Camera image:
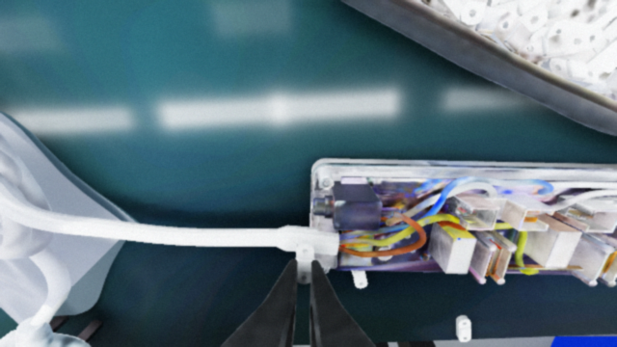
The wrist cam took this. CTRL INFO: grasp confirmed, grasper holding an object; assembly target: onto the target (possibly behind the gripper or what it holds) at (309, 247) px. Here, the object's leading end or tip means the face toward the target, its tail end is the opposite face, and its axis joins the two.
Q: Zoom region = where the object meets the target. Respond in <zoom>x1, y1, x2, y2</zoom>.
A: <zoom>230, 180, 370, 320</zoom>
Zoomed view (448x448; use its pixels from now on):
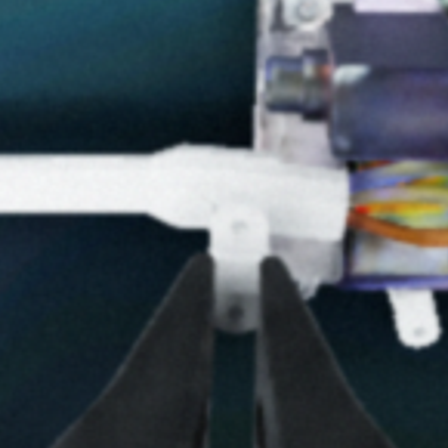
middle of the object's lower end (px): (238, 255)
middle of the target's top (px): (252, 215)
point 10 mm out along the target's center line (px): (251, 262)
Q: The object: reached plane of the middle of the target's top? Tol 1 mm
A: no
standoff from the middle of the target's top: 4.5 mm
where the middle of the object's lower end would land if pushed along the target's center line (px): (238, 235)
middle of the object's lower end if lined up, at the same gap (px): (252, 235)
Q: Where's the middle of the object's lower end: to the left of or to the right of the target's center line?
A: left
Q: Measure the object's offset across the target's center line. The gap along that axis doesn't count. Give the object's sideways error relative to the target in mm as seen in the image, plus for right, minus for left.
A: -1.9 mm
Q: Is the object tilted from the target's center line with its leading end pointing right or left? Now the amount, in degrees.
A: 0°
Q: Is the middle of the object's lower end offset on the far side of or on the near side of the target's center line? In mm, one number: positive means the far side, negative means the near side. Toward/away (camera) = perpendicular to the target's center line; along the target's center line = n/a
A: 3.4
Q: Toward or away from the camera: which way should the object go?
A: Toward the camera
